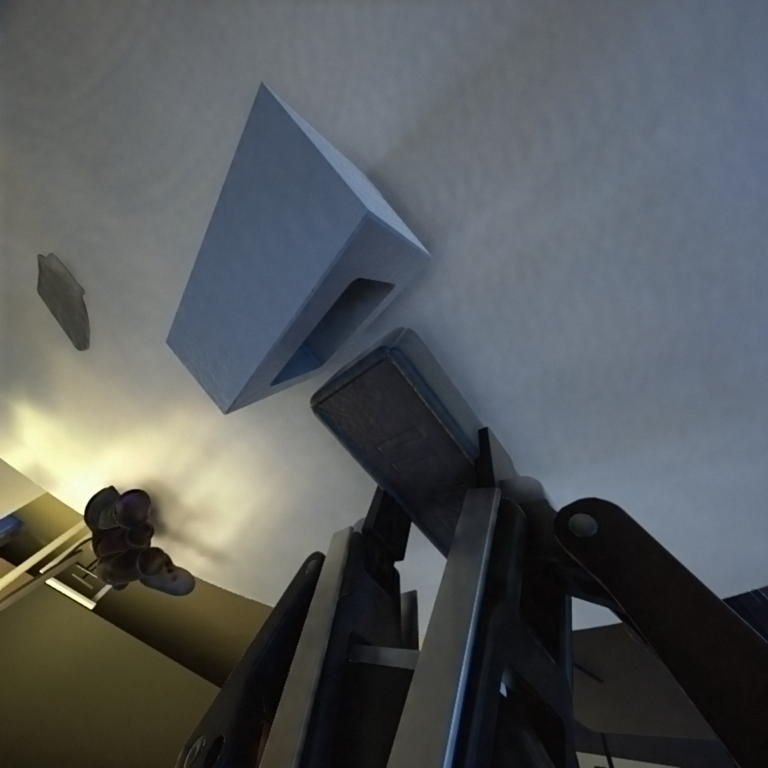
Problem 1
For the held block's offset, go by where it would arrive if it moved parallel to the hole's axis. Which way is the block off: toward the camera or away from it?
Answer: Away from the camera, 16 mm.
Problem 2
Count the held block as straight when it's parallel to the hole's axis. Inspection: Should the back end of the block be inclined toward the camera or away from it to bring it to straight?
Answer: The back end should be inclined 13.3° toward the camera.
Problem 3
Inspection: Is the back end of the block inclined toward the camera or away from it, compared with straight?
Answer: The back end is inclined 13.3° away from the camera.
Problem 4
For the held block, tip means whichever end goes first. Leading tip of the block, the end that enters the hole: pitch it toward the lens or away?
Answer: Away
